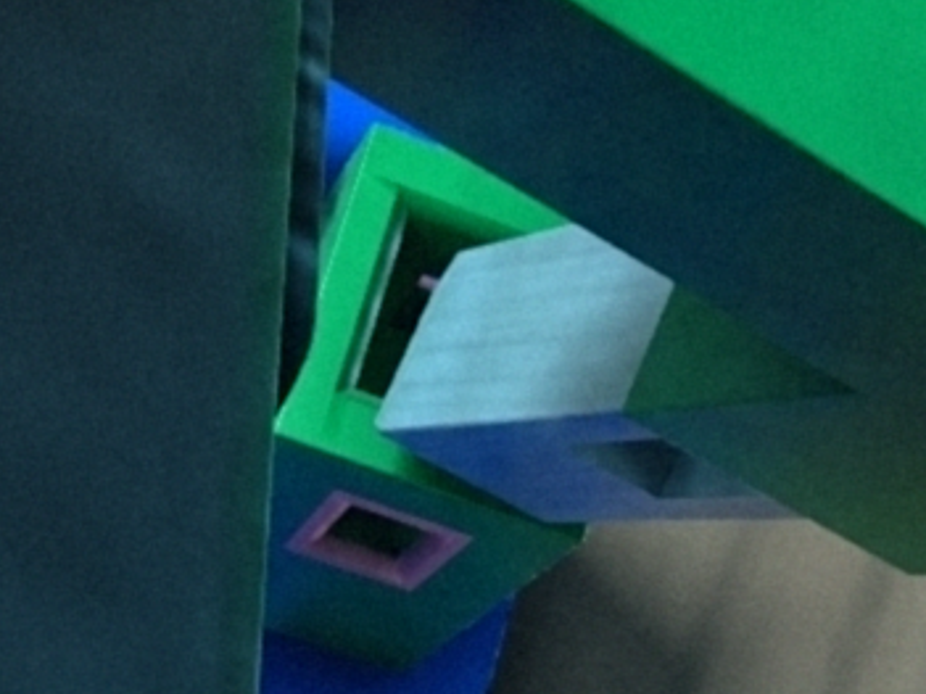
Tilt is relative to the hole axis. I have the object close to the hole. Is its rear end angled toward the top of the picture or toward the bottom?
Bottom

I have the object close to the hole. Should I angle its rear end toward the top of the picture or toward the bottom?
Top

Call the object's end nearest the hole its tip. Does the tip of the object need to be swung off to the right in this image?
Yes.

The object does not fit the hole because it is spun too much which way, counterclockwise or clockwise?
clockwise

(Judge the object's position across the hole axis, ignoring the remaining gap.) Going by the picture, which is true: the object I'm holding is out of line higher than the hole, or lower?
lower

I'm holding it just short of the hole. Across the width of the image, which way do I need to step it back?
To the right.

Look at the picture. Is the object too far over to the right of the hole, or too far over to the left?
left
